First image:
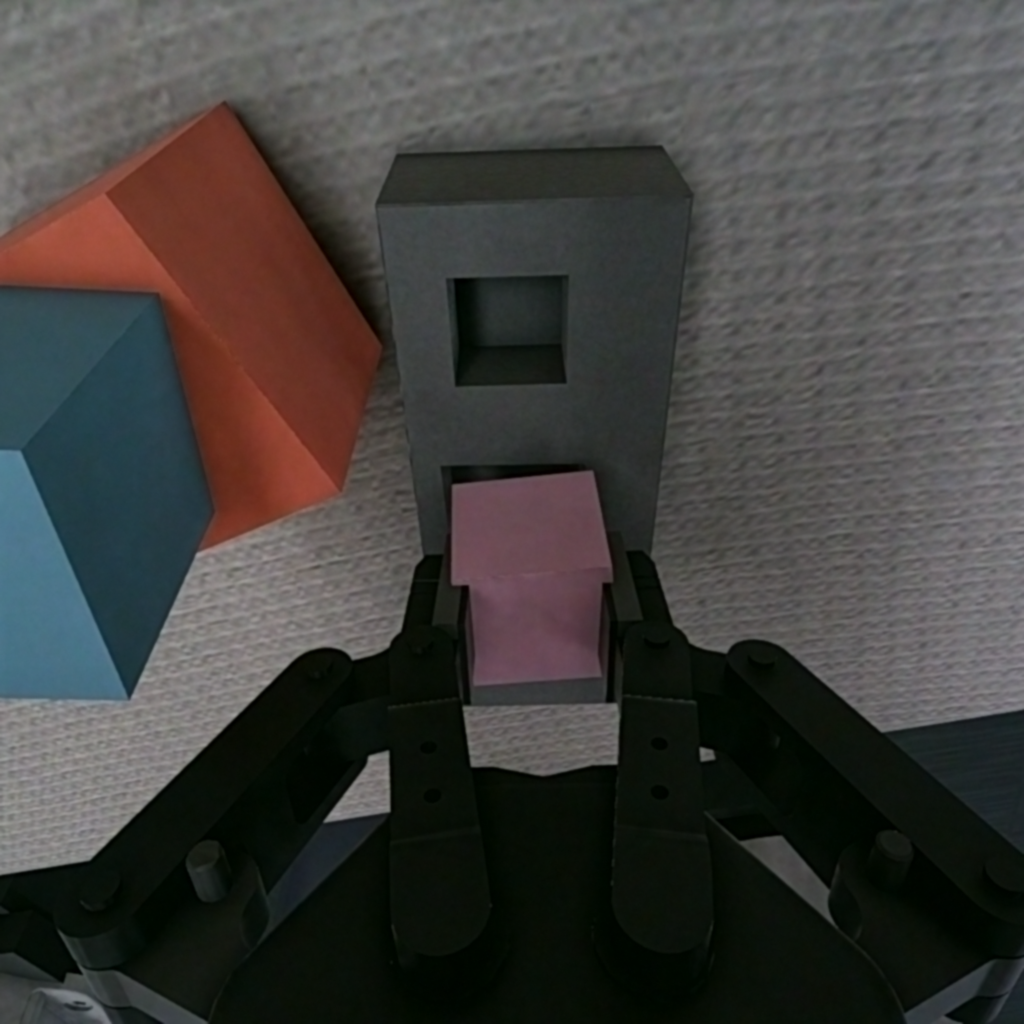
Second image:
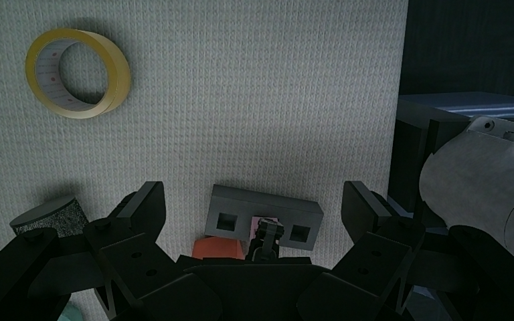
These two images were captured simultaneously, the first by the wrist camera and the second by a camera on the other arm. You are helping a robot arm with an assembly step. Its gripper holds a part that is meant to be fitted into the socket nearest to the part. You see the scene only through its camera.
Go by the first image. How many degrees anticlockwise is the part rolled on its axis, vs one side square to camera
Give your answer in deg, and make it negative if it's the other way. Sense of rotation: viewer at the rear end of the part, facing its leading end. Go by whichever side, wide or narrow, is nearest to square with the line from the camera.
5
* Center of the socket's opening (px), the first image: (515, 520)
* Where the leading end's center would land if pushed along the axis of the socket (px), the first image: (531, 512)
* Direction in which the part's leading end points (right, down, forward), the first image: [0.00, -0.62, 0.79]
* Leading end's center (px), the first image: (531, 531)
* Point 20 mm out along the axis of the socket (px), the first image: (516, 571)
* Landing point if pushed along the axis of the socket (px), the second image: (262, 225)
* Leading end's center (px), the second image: (263, 228)
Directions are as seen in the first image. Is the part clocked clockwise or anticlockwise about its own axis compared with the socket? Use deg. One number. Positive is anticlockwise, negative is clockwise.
6
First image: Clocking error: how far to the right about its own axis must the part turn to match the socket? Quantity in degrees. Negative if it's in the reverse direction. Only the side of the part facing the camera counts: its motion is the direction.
6
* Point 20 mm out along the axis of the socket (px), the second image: (265, 235)
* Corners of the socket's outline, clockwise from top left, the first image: (440, 465), (586, 461), (582, 569), (452, 573)
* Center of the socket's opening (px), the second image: (263, 228)
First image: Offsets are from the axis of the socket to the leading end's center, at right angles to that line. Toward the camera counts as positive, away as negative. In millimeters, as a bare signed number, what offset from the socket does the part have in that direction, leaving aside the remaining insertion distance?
2.7
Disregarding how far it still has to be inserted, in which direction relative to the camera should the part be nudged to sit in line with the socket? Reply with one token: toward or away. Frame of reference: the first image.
away
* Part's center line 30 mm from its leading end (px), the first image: (534, 615)
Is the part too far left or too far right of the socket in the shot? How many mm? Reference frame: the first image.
Right, 4.3 mm
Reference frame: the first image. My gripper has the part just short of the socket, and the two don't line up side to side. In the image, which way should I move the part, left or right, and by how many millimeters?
Left, 4.3 mm
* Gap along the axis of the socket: 8.0 mm
